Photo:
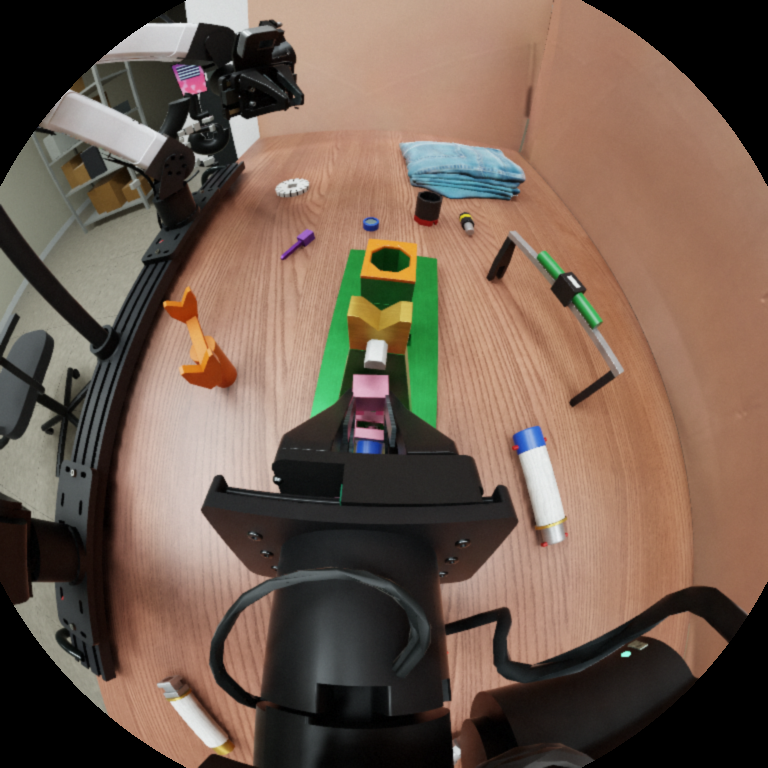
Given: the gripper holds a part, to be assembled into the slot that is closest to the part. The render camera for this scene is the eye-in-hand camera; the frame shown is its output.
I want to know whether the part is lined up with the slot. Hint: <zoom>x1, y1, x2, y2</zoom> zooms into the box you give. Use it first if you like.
<zoom>320, 360, 420, 460</zoom>
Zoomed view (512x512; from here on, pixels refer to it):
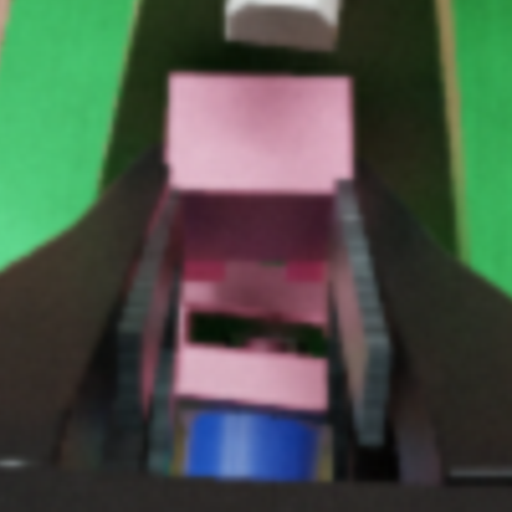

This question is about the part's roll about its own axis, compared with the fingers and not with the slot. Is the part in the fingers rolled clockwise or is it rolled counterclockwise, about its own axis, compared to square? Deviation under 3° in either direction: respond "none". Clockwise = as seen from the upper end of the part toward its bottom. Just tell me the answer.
none

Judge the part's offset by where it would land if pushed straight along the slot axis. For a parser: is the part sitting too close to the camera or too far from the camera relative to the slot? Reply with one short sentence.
It is too far from the camera.

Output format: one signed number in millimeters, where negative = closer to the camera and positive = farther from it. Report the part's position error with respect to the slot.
6.8

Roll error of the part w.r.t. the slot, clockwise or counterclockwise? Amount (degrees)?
Counterclockwise, 6°

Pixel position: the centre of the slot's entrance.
(263, 333)

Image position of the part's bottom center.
(254, 273)

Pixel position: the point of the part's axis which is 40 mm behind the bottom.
(258, 151)

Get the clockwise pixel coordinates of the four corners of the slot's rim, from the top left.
(190, 305), (341, 322), (337, 360), (185, 343)

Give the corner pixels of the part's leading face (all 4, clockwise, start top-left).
(183, 259), (325, 260), (326, 286), (182, 285)

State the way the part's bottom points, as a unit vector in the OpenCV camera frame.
[-0.06, 0.43, 0.90]

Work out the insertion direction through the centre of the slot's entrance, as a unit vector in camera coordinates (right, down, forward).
[-0.05, 0.43, 0.90]

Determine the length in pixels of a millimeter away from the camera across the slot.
6.9

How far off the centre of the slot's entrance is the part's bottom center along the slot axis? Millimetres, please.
5.2 mm

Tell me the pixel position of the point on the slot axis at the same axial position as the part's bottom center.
(264, 321)

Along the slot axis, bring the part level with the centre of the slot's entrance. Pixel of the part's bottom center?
(254, 285)
